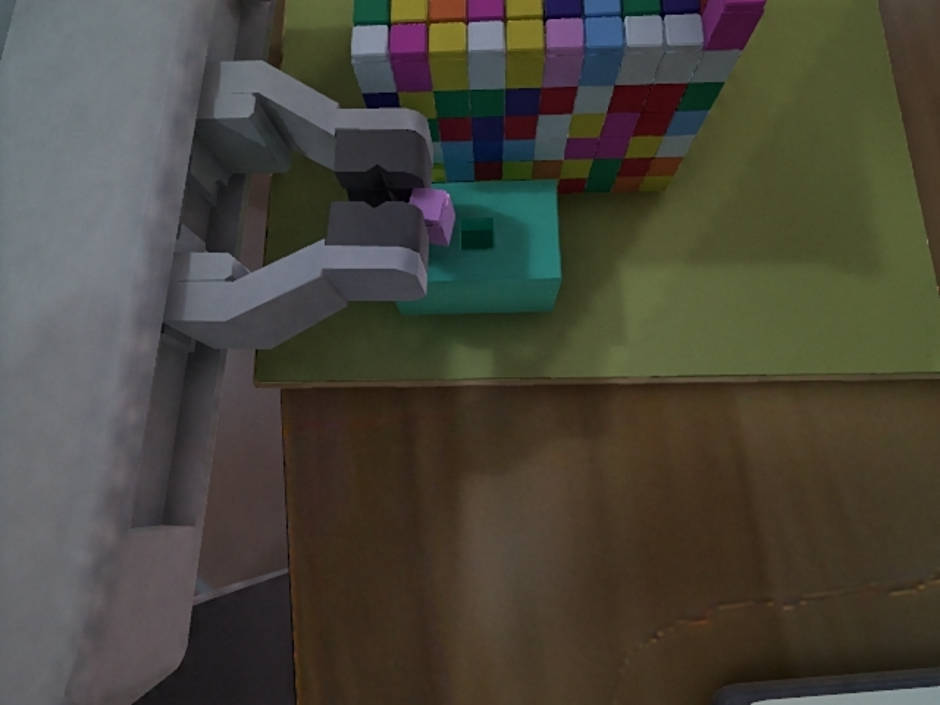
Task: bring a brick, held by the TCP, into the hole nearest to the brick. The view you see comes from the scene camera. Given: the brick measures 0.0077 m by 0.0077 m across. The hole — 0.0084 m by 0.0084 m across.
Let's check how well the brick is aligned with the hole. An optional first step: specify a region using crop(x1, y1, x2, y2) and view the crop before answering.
crop(340, 150, 520, 330)
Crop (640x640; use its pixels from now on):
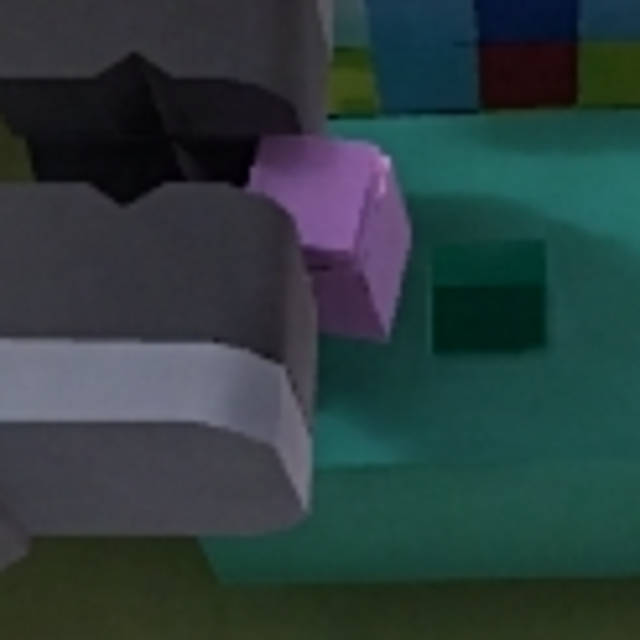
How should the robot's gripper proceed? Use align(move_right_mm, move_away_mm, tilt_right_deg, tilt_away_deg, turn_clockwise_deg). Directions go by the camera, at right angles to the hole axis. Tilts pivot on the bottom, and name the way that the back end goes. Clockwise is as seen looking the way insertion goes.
align(9.4, 3.6, 4, -1, -12)
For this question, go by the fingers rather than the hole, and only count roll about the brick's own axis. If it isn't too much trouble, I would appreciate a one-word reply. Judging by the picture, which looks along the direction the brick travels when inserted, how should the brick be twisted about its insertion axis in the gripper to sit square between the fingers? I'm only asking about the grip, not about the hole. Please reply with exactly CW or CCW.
CCW
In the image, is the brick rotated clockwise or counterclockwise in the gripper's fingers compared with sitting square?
clockwise
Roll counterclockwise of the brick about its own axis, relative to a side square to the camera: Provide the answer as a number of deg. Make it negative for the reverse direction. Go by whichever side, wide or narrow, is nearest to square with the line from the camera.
-31.5
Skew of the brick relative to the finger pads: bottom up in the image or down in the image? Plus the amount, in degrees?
0.0°
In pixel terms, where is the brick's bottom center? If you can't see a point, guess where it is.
(341, 279)
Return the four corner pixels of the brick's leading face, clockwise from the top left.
(296, 217), (412, 232), (388, 343), (270, 326)
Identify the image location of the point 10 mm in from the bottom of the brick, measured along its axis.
(312, 203)
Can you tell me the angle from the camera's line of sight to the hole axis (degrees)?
25.5°
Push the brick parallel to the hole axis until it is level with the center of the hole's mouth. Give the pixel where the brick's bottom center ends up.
(359, 361)
